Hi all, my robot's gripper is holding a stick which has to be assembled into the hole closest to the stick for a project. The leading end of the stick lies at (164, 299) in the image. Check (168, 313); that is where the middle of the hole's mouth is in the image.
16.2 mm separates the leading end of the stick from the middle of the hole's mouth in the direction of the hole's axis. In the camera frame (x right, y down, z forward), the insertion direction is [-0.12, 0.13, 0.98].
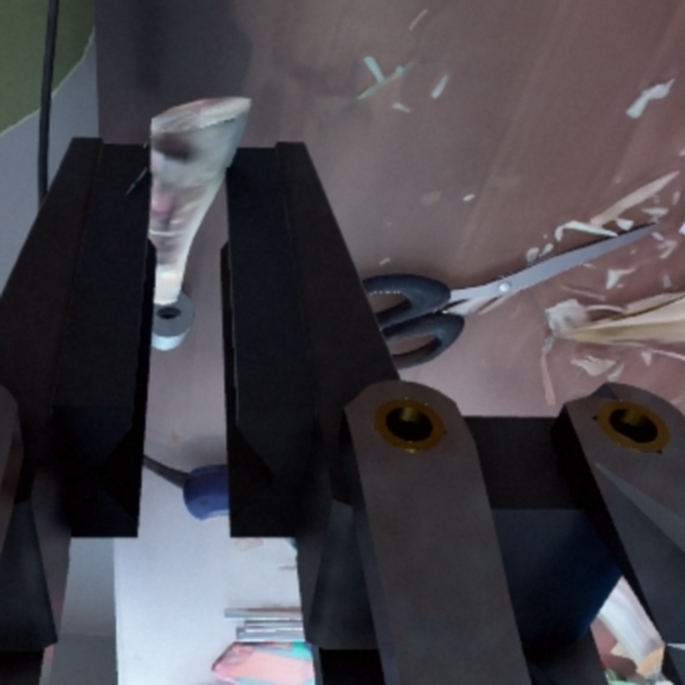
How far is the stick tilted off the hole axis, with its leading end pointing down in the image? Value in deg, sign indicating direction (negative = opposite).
-4
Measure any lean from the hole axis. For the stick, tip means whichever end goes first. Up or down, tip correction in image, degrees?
Down 4°
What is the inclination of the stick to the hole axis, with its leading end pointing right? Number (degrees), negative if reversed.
1
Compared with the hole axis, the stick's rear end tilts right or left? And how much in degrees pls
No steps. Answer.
left, 1°
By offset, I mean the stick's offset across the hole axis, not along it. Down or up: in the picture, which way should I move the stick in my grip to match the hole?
down
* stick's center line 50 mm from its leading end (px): (168, 285)
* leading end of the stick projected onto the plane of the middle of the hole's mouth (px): (163, 306)
